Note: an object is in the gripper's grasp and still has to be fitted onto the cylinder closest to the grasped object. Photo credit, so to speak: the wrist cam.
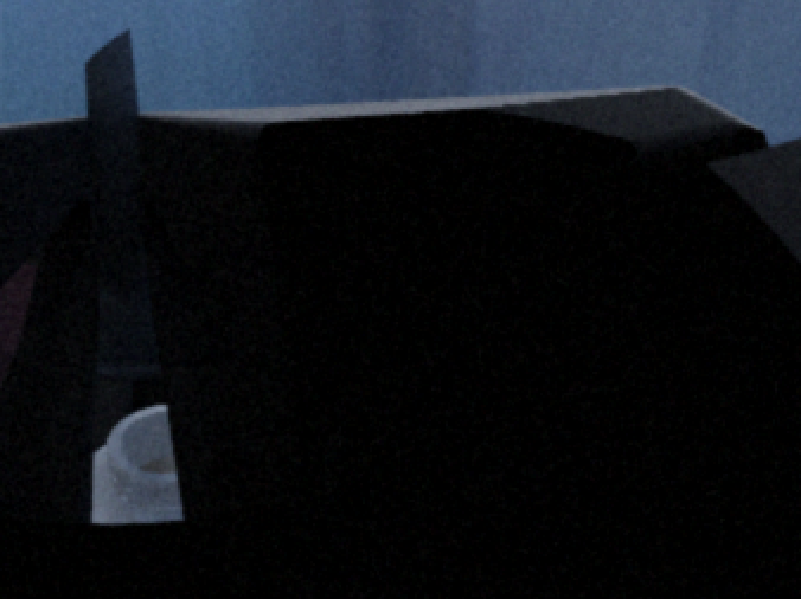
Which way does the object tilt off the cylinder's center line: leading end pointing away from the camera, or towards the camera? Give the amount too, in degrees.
Towards, 1°
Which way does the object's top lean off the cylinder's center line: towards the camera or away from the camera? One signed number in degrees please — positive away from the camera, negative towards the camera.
1
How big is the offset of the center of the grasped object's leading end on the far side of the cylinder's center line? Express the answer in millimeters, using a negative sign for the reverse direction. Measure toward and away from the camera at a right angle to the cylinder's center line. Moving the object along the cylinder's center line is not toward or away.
-8.6
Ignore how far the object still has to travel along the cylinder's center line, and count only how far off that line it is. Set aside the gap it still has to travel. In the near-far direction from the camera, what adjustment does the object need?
Move it farther from the camera.
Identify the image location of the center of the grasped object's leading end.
[131, 340]
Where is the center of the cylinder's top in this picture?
[167, 440]
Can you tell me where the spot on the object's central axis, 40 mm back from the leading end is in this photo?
[111, 97]
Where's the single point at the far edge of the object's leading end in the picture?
[130, 306]
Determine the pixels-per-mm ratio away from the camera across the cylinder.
3.3
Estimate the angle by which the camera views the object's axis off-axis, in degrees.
57°
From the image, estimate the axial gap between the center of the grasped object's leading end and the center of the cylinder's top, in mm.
32.0 mm
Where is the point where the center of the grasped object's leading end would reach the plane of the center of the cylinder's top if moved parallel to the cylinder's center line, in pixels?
[146, 472]
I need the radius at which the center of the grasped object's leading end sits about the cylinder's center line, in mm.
9.8 mm
